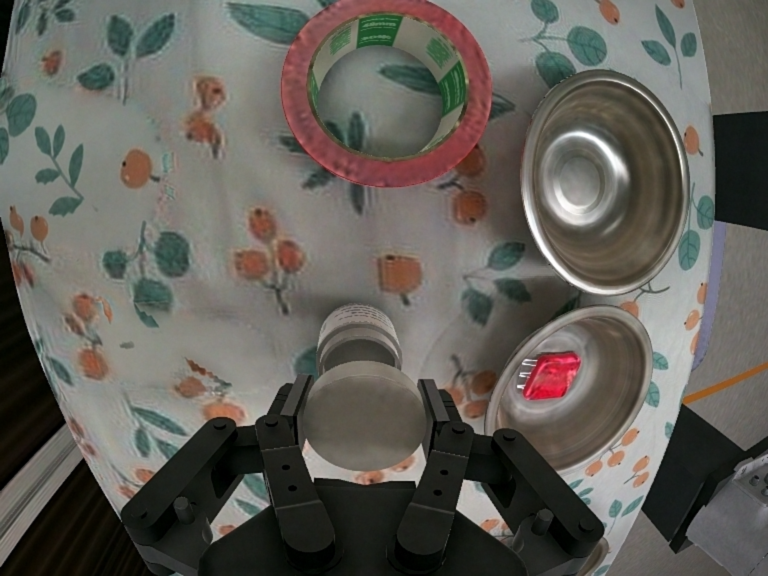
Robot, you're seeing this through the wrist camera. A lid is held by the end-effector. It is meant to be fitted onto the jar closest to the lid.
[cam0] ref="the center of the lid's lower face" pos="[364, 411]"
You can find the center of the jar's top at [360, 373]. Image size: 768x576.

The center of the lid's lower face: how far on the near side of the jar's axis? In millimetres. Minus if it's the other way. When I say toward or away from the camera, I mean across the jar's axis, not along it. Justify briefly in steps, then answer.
Leading end at [364, 411], jar at [360, 373]
Gap along the axis ≈ 35.5 mm
Pushed straight on, it lands at [361, 374]
Its miss has a component of 0.5 px to the far side
Scale that way ≈ 1.69 px/mm
Offset = 0.5 / 1.69 = 0.3 mm
So: -0.3
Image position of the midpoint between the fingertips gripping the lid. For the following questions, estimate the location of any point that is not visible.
[365, 397]
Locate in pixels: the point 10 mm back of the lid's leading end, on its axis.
[364, 425]
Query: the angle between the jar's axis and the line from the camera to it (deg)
28°
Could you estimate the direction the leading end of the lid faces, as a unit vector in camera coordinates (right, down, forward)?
[-0.04, -0.28, 0.96]
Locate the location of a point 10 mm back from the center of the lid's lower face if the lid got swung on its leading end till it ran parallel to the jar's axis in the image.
[365, 424]
